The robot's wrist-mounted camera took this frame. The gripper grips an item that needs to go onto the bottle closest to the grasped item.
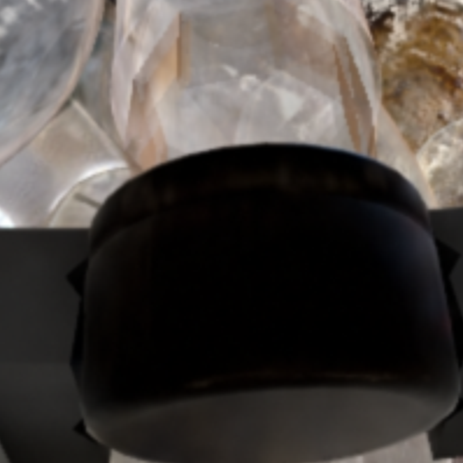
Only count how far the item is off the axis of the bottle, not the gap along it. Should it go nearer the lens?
Yes
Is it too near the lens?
No
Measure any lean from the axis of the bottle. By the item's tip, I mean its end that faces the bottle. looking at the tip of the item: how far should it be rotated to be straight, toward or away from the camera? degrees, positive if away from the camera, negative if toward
+19°
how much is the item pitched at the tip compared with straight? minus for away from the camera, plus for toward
+19°
